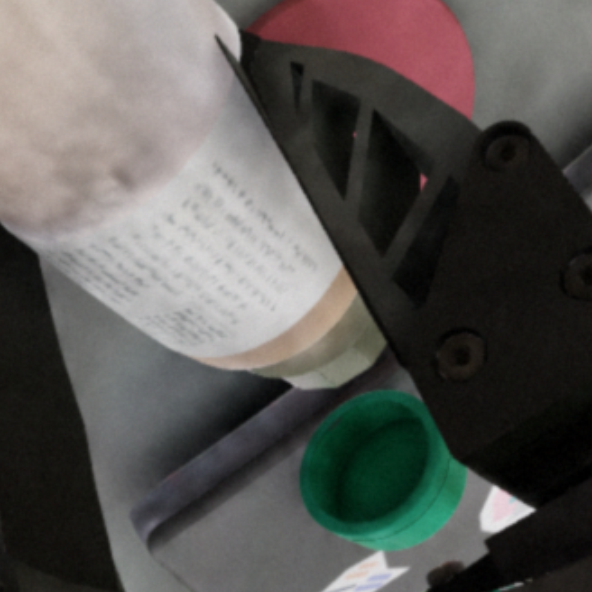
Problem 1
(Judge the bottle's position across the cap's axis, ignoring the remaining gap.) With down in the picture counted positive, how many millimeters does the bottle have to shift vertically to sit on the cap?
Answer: 20.6 mm
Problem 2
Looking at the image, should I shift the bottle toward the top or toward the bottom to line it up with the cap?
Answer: Shift it toward the bottom of the image.
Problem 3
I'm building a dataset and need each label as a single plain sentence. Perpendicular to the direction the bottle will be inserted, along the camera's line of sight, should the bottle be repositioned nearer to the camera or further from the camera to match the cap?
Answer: It should be repositioned nearer to the camera.
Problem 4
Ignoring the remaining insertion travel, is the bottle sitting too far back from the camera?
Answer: Yes.
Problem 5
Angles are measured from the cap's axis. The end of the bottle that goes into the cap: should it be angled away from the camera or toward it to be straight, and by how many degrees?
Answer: Toward the camera, 7°
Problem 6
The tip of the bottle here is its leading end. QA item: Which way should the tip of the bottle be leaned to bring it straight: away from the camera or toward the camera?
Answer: The tip should be leaned 7° toward the camera.
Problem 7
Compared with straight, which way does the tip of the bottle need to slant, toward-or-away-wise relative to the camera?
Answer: Toward the camera
